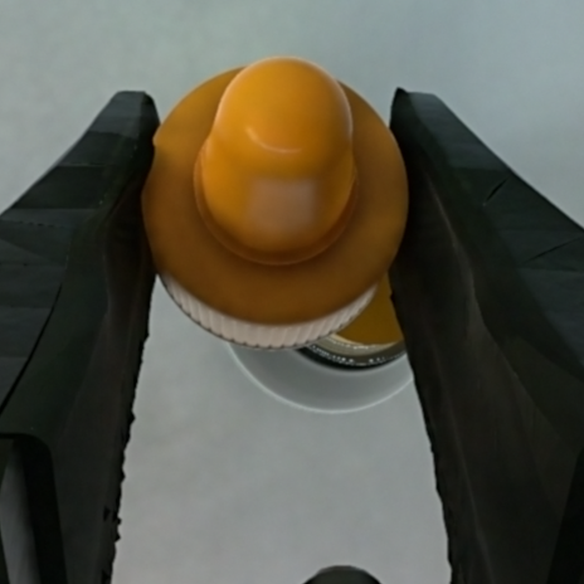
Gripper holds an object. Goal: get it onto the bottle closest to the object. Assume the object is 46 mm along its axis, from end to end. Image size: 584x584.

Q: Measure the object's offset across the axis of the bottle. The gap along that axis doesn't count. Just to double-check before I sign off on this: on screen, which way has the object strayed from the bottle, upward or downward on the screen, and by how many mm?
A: Upward, 3 mm

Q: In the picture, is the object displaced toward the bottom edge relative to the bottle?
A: No

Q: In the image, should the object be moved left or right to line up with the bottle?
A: Right

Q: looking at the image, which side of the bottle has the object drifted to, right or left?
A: left

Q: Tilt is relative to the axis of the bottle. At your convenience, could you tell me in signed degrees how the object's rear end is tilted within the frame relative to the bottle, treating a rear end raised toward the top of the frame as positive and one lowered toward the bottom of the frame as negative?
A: +5°

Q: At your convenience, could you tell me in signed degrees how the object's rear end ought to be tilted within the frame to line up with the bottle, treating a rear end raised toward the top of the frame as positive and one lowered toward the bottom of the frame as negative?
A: -5°
